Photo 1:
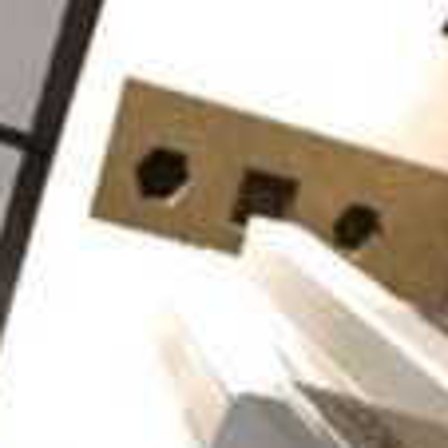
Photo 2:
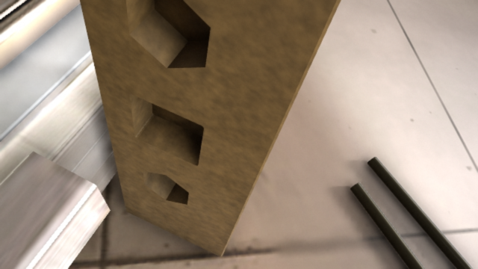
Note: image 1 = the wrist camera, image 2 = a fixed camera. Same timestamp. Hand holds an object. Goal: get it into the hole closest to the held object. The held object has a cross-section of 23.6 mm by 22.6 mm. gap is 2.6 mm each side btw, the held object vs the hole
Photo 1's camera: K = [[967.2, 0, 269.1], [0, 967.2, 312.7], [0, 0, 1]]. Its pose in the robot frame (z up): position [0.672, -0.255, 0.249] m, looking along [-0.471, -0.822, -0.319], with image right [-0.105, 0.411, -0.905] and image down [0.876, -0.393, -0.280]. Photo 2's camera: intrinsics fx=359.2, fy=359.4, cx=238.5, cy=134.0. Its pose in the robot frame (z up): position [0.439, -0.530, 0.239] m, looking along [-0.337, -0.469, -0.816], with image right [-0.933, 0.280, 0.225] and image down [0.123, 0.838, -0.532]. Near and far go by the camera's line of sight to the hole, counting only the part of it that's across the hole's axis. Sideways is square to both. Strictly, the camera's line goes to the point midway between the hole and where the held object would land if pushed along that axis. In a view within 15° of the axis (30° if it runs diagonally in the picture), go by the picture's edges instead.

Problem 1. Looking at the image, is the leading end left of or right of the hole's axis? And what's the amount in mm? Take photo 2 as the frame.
Left, 15.1 mm
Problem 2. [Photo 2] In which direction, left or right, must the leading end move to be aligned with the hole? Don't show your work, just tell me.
Right
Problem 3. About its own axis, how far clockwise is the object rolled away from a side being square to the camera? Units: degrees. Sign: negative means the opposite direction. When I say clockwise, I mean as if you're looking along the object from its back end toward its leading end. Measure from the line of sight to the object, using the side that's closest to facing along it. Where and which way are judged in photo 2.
-27.0
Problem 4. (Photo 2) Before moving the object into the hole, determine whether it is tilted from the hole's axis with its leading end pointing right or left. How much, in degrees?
Right, 1.2°
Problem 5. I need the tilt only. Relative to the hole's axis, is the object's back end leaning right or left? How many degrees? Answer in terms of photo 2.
Left, 1.2°
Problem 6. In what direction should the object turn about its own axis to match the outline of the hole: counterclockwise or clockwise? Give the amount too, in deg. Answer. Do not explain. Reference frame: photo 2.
Clockwise, 1.6°
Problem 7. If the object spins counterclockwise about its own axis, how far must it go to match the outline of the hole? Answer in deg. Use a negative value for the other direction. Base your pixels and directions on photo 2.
-1.6
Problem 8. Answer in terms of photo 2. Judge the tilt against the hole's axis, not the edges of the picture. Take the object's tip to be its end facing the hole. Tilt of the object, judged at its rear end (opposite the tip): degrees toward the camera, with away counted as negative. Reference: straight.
-4.9°
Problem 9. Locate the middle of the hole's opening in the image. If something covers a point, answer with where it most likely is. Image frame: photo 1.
[264, 204]
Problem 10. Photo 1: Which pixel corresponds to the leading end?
[268, 248]
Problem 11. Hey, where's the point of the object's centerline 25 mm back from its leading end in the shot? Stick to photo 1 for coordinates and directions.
[286, 264]
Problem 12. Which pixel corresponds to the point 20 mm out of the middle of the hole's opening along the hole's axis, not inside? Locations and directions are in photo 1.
[275, 211]
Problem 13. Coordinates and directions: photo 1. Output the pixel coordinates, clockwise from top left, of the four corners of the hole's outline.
[245, 165], [301, 181], [283, 241], [227, 226]
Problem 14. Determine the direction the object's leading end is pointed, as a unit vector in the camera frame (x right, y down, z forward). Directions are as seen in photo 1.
[-0.30, -0.32, 0.90]
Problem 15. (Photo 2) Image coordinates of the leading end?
[73, 182]
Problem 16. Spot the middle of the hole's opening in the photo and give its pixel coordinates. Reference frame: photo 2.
[166, 132]
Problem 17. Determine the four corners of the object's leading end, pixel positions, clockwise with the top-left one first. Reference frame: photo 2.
[30, 149], [96, 185], [110, 211], [54, 180]
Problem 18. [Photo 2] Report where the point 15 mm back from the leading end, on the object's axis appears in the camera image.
[39, 222]
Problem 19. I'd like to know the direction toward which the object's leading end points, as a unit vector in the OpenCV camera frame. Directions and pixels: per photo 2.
[0.44, -0.74, 0.51]
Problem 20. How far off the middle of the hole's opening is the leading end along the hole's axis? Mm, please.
32.6 mm
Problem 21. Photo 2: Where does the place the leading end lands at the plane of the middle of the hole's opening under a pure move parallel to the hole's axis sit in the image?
[129, 112]
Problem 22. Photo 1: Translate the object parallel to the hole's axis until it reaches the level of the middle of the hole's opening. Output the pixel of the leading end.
[250, 235]
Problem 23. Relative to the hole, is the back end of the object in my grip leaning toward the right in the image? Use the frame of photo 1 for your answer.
Yes
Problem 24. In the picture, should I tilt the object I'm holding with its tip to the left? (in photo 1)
No
